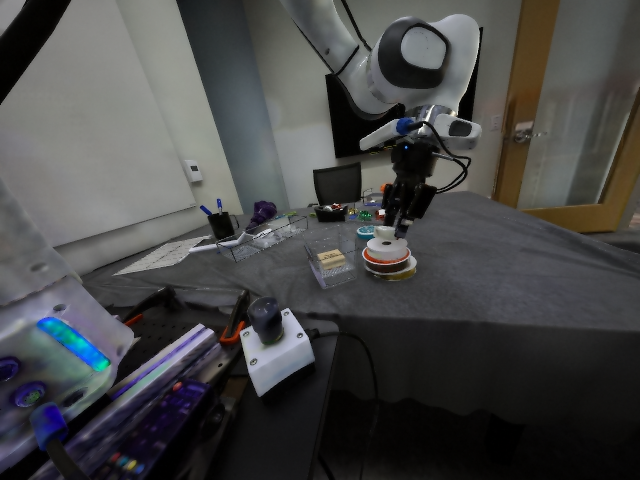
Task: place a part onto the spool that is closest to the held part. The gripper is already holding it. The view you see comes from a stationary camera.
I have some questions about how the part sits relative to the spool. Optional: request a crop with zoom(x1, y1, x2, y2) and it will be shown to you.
zoom(340, 180, 440, 280)
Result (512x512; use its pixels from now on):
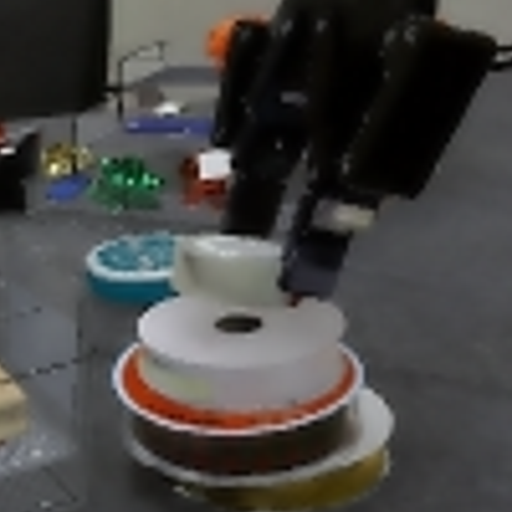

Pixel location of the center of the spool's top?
x=238, y=322

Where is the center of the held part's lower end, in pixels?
x=237, y=291

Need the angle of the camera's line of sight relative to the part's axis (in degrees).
76.4

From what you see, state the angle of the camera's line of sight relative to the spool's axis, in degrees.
66.0

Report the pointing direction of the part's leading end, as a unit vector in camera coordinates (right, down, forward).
[-0.04, 0.96, 0.28]

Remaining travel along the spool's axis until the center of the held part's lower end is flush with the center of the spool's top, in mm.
14.0 mm

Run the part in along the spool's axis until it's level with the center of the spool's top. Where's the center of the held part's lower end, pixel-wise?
x=238, y=322

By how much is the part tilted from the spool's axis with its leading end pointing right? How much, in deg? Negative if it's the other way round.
-9.0

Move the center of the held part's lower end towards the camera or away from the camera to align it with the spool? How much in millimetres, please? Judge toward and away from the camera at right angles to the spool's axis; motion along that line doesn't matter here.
Unclear from this view: somewhere between 15.0 mm towards and 7.0 mm away. A closer look or another angle would help.

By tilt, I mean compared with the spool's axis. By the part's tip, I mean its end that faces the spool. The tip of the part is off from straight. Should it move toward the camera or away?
away

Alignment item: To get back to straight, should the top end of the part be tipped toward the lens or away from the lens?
The top end should be tipped 8.5° toward the lens.
